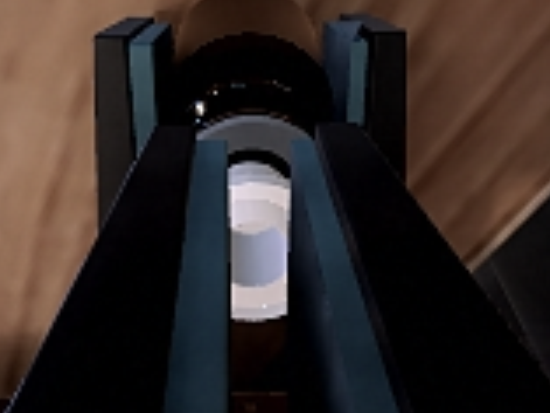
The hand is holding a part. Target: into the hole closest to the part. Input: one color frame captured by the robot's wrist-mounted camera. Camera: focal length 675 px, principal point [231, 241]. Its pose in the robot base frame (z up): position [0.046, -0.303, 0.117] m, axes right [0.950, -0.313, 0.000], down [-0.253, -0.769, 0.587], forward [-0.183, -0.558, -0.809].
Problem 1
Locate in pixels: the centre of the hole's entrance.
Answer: [251, 190]
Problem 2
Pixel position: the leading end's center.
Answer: [249, 200]
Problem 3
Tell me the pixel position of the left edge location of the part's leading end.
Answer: [207, 202]
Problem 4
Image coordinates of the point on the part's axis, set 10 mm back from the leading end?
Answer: [252, 244]
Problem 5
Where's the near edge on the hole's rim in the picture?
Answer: [250, 150]
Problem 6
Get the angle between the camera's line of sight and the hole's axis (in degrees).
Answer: 32°
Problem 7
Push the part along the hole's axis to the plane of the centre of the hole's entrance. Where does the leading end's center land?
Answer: [249, 190]
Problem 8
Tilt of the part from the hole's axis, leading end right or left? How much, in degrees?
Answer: left, 1°
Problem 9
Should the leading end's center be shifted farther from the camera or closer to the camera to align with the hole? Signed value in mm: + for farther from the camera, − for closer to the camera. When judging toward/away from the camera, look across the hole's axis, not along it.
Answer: 0
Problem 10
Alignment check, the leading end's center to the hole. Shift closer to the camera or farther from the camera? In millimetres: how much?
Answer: 0 mm
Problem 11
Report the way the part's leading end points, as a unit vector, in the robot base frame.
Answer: [-0.03, -0.07, -1.00]
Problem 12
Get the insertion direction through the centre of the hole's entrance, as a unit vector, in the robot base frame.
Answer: [0.00, 0.00, -1.00]
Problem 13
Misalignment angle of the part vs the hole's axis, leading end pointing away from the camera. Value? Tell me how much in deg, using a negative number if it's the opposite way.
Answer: 4
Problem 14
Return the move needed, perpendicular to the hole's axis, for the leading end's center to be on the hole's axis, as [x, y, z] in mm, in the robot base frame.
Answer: [0.3, -0.2, 0.0]
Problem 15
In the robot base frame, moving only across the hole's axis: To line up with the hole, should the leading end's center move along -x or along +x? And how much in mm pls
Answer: 0 mm
